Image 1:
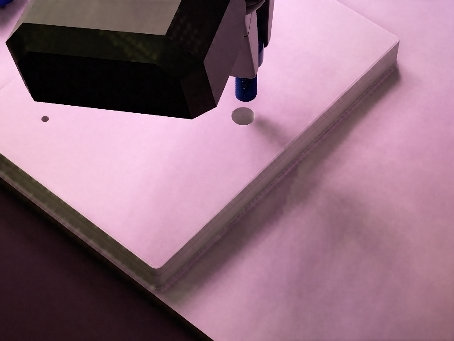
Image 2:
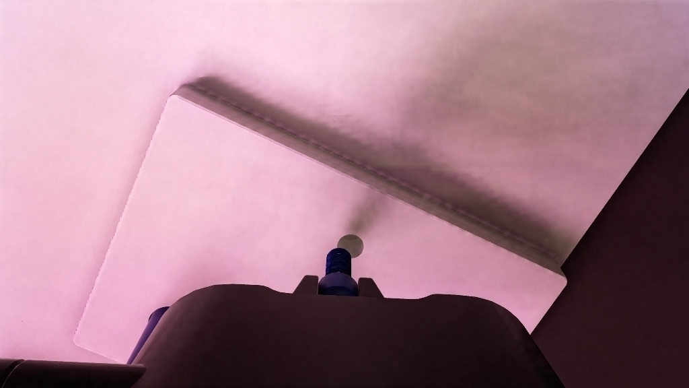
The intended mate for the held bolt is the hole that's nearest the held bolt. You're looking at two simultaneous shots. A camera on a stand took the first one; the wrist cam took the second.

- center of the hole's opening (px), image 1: [243, 116]
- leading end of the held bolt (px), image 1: [246, 94]
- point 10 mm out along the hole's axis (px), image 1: [243, 99]
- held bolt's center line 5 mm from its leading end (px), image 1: [246, 86]
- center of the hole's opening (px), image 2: [350, 246]
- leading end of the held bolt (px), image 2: [338, 258]
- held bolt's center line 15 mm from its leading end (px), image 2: [337, 281]
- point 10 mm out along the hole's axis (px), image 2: [350, 260]
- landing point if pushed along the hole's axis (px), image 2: [339, 246]
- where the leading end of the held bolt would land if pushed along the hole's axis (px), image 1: [245, 108]

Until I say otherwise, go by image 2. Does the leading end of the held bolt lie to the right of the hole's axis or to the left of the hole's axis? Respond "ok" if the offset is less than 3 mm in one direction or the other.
left

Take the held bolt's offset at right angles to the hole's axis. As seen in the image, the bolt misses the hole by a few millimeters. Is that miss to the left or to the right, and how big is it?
To the left, 4 mm
